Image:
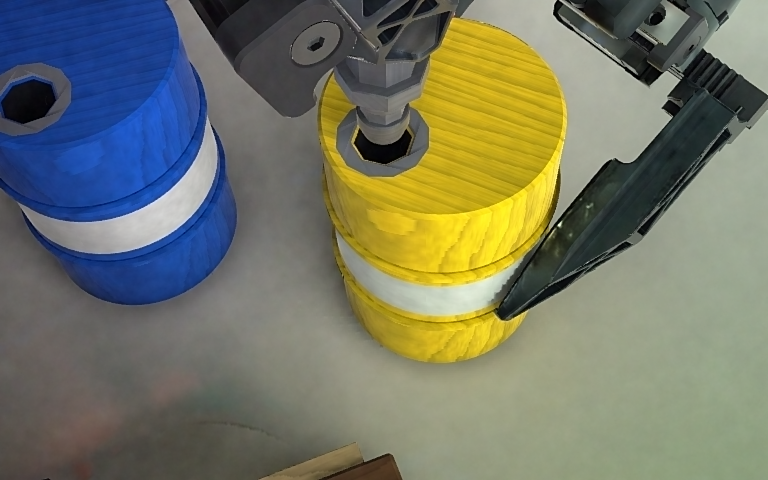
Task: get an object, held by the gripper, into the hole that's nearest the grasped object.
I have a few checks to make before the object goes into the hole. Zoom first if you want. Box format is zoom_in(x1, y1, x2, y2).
zoom_in(290, 20, 470, 200)
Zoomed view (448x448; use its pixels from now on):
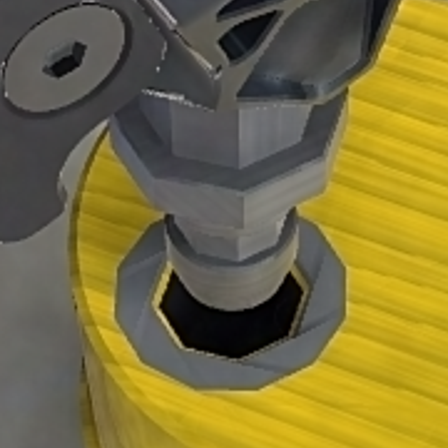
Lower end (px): [232, 270]
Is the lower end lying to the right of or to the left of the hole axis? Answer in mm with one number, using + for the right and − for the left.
0
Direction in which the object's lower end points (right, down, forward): [0.01, 0.51, 0.86]
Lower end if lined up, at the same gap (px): [227, 254]
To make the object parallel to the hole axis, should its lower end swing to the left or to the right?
Right
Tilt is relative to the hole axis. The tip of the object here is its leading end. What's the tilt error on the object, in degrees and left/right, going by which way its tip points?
2° left
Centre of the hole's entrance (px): [230, 293]
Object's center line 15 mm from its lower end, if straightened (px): [224, 170]
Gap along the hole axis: 6 mm
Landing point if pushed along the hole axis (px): [235, 308]
